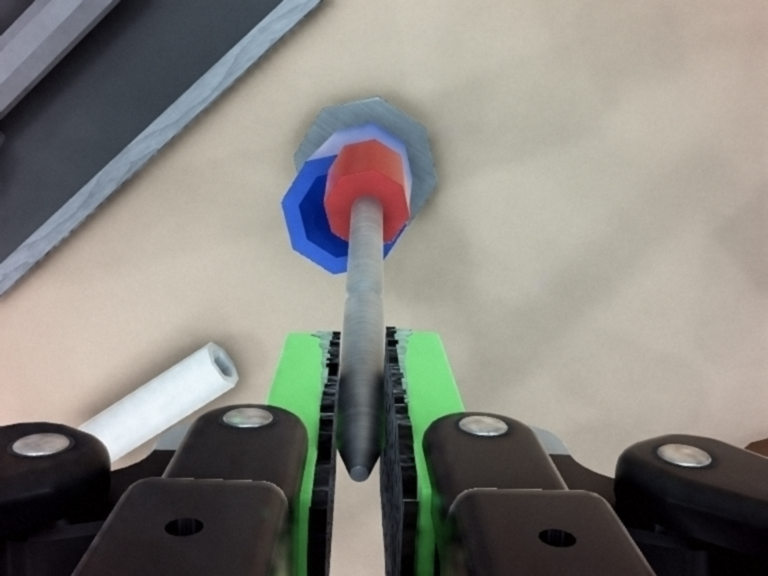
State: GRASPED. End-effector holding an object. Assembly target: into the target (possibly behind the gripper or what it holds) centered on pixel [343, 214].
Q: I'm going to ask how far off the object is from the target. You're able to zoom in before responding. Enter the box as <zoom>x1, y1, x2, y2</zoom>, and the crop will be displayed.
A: <zoom>200, 40, 530, 370</zoom>
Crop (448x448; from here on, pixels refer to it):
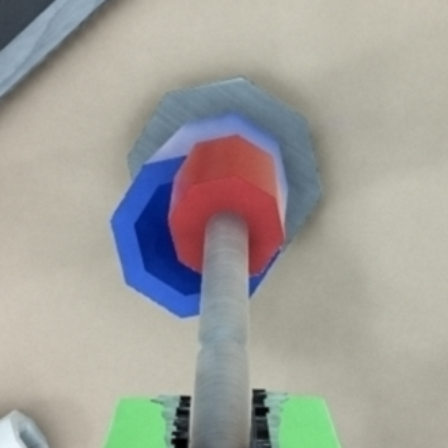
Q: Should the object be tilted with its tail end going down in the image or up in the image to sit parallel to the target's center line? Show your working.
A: Leading end at (228, 185)
50 mm back along its center line: (224, 310)
If it were straight, that would be at (204, 239)
The difference has a component of 73.3 px down in the image
At about 6.96 px/mm, that's 73.3 / 6.96 = 10.5 mm
Its tail end leans asin(10.5 / 50) = 12° that way, so its leading end points up in the image
=> up
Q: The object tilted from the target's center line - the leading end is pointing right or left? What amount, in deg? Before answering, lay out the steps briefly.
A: Leading end at (228, 185)
50 mm back along its center line: (224, 310)
If it were straight, that would be at (204, 239)
The difference has a component of 18.9 px right
At about 7.11 px/mm, that's 18.9 / 7.11 = 2.7 mm
Its tail end leans asin(2.7 / 50) = 3° that way, so its leading end points left
=> left, 3°
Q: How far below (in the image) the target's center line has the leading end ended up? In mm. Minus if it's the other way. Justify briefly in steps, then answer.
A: Leading end at (228, 185), target at (195, 236)
Gap along the axis ≈ 5.0 mm
Pushed straight in, it lands at (229, 181)
Its miss has a component of 55.6 px up in the image
Scale that way ≈ 5.36 px/mm
Offset = 55.6 / 5.36 = 10.4 mm
=> -10.4
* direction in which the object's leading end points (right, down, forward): [-0.01, -0.47, 0.88]
